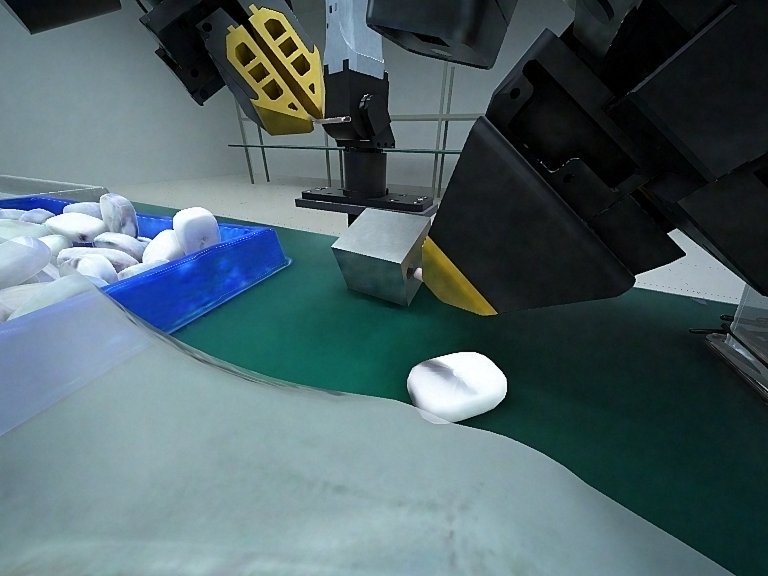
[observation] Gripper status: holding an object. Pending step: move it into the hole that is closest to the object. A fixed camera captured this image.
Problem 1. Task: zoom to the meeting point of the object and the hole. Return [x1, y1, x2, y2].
[350, 220, 450, 320]
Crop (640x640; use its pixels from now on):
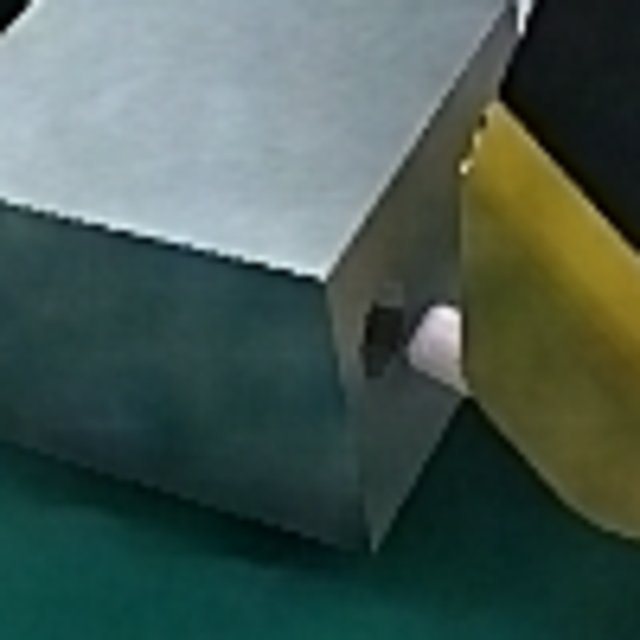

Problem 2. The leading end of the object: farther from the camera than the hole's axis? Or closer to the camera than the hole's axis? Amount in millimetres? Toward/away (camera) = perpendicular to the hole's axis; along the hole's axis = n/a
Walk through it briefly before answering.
Leading end at (423, 331), hole at (383, 330)
Gap along the axis ≈ 4.9 mm
Pushed straight in, it lands at (367, 317)
Its miss has a component of 18.8 px closer to the camera
Scale that way ≈ 4.54 px/mm
Offset = 18.8 / 4.54 = 4.1 mm
Final answer: closer, 4.1 mm

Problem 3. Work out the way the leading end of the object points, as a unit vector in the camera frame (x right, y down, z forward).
[-0.83, -0.48, 0.31]

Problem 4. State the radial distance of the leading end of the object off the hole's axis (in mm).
4.2 mm
